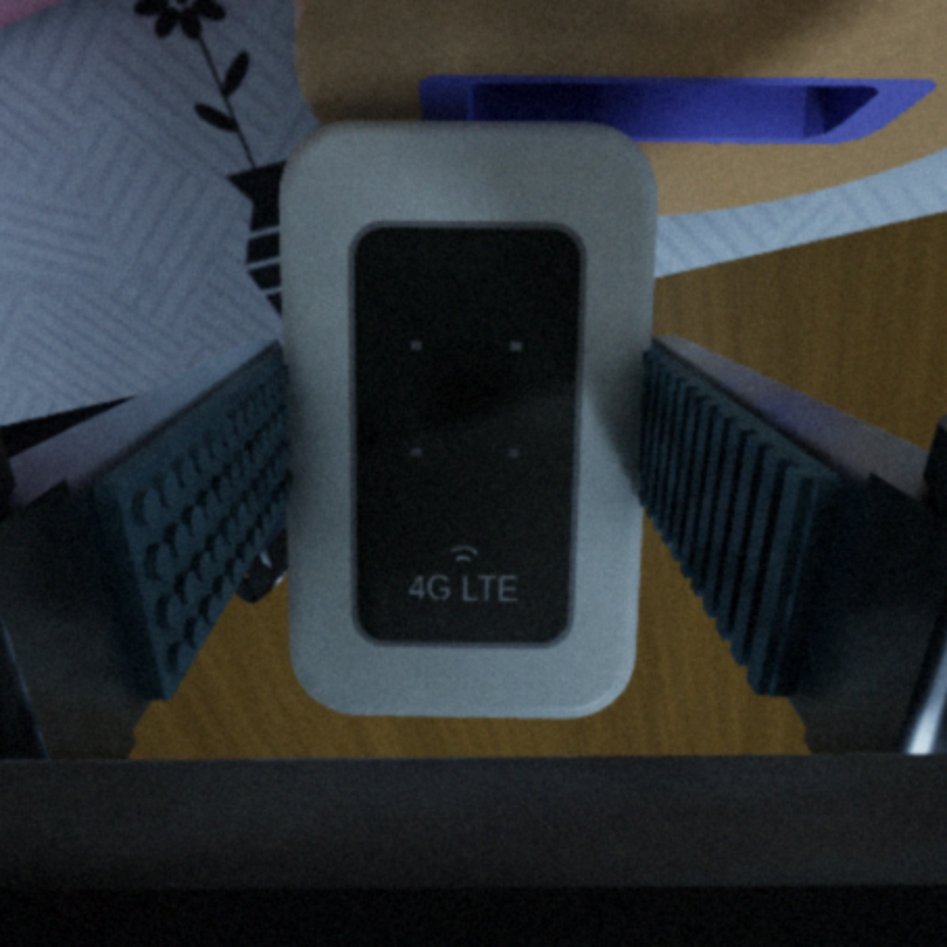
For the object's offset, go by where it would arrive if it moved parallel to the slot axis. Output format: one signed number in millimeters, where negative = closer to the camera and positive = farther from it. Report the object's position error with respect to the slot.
-4

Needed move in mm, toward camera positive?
-4 mm

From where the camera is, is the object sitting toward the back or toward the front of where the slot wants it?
front

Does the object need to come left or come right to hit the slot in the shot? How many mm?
Right, 29 mm
